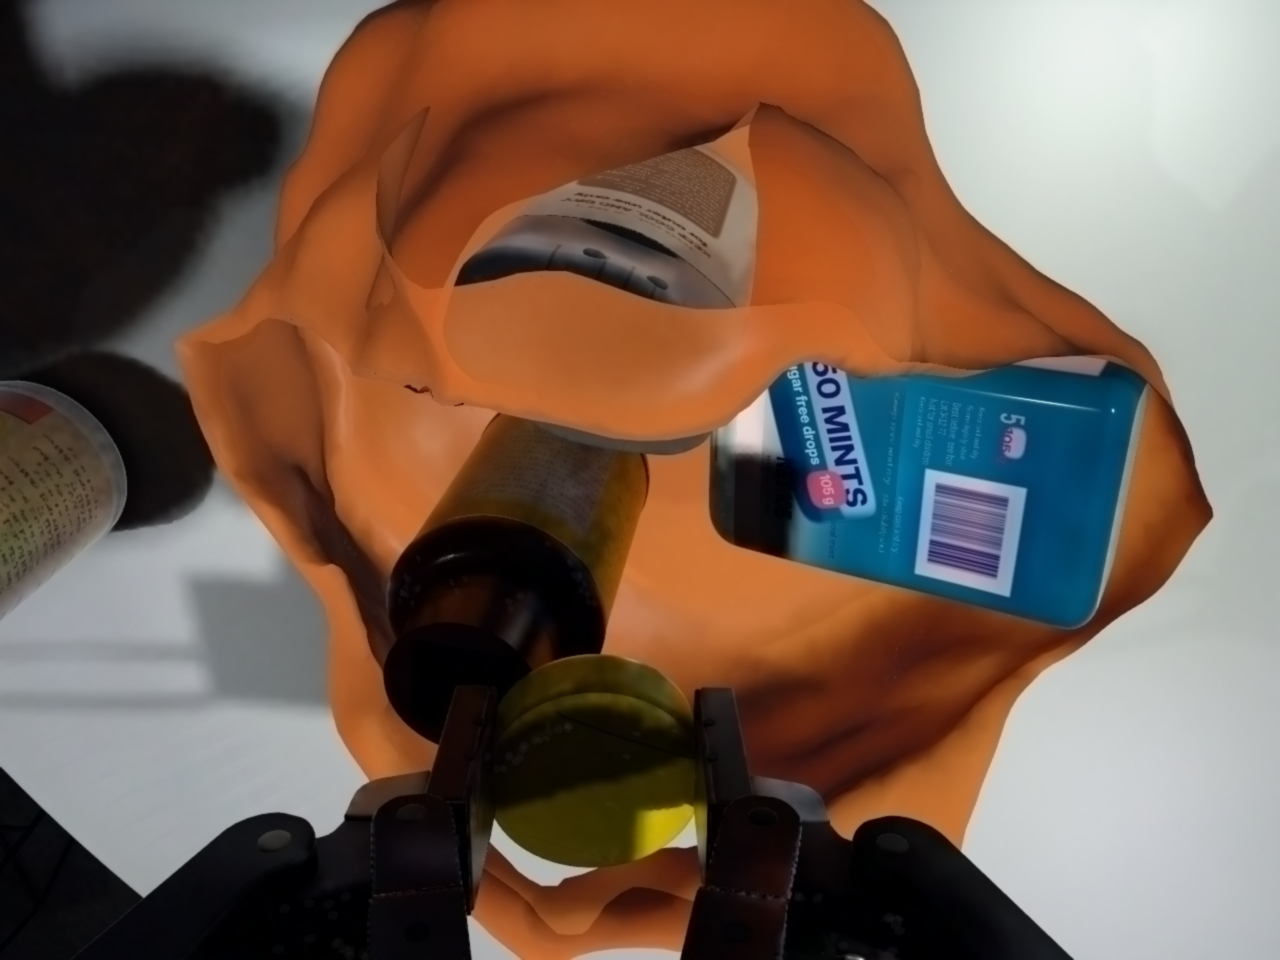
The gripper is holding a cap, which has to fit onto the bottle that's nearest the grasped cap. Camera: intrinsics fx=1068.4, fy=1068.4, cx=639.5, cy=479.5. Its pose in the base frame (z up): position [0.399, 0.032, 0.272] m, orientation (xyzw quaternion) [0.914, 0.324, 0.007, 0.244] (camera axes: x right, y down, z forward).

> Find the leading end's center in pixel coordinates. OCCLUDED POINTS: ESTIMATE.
(593, 737)
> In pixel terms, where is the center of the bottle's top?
(461, 689)
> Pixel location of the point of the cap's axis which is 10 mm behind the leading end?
(594, 773)
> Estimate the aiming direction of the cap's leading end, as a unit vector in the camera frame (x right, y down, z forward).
[-0.05, -0.46, 0.89]
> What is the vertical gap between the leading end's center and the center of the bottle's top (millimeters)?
6.9
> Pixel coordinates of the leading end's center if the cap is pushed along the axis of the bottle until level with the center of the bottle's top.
(600, 714)
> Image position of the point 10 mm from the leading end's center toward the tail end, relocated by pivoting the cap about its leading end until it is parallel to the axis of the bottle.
(584, 773)
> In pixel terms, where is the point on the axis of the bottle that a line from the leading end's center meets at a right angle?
(450, 711)
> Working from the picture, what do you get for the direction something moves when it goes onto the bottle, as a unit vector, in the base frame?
[0.00, 0.00, -1.00]
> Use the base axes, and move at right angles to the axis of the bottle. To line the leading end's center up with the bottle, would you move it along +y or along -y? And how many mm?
14.8 mm -y
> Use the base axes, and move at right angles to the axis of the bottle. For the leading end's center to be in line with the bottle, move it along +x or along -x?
-x
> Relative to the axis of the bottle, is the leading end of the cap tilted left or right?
Left
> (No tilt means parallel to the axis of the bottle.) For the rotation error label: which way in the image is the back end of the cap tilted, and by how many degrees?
Right, 11°
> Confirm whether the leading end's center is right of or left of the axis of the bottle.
Right
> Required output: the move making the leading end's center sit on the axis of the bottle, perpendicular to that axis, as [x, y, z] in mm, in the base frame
[-24.6, -14.8, 0.0]
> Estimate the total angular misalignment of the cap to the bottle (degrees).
11
